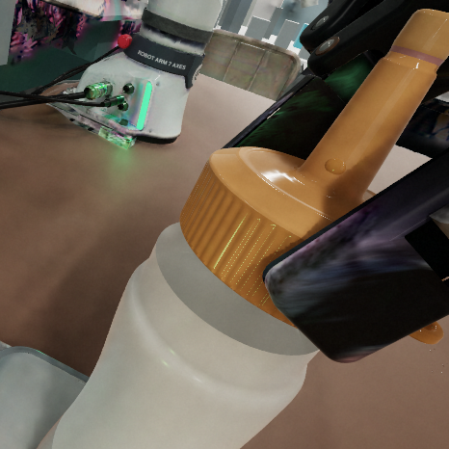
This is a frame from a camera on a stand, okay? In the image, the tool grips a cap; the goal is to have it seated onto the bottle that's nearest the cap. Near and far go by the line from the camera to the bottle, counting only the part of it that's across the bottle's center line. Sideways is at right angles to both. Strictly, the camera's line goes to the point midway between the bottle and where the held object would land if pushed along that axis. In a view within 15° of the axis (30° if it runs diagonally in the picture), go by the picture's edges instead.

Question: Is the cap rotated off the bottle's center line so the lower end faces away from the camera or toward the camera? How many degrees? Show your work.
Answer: If it were straight, the cap would be seen about 62° from end-on
It's seen about 66° from end-on
Its rear end leans 66 - 62 = 4° away from the camera, so its lower end points toward the camera
Answer: 4° toward
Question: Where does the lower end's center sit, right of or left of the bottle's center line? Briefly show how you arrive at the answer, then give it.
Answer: Lower end at [278, 258], bottle at [218, 308]
Gap along the axis ≈ 22.4 mm
Pushed straight on, it lands at [239, 316]
Its miss has a component of 21.2 px right
Scale that way ≈ 3.91 px/mm
Offset = 21.2 / 3.91 = 5.4 mm
Answer: Right
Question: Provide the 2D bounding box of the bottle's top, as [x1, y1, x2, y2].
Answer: [135, 249, 308, 393]
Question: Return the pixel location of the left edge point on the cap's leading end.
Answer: [187, 205]
